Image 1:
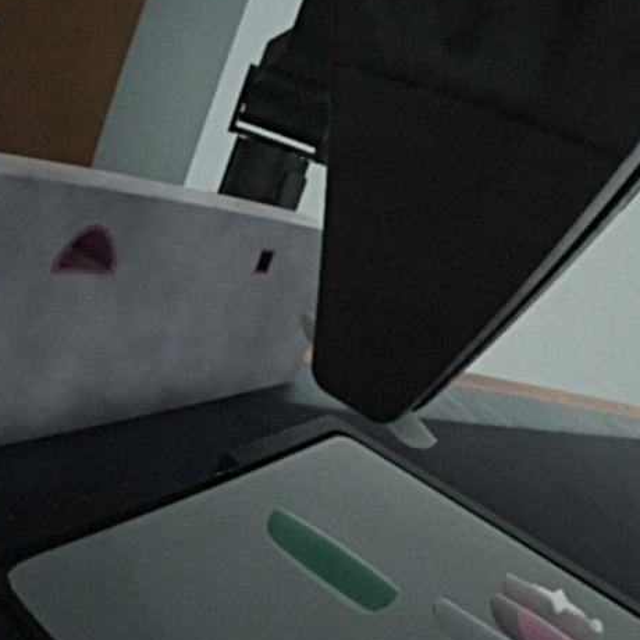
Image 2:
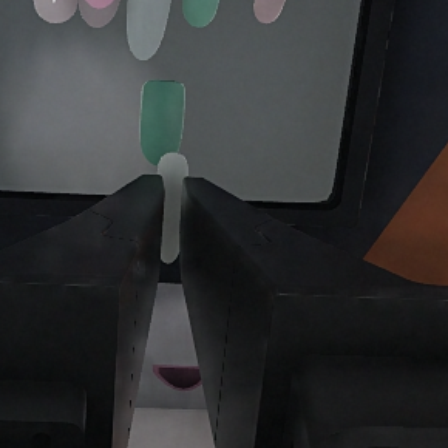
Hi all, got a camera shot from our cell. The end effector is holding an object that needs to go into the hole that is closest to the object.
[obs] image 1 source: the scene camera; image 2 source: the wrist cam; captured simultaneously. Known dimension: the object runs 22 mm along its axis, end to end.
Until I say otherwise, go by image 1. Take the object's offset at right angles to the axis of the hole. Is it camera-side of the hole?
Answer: No.
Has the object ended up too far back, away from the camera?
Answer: Yes
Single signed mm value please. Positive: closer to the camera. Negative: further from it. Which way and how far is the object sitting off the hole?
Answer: -4
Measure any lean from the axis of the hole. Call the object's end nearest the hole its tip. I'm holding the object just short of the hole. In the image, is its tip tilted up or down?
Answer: Up
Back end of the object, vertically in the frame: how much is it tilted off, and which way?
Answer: 15°, down
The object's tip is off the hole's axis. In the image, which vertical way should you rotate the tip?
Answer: Down
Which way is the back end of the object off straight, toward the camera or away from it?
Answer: Away from the camera, by 4°.
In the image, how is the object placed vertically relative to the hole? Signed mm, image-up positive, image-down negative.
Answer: +6 mm
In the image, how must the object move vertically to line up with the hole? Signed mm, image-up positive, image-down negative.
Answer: -6 mm
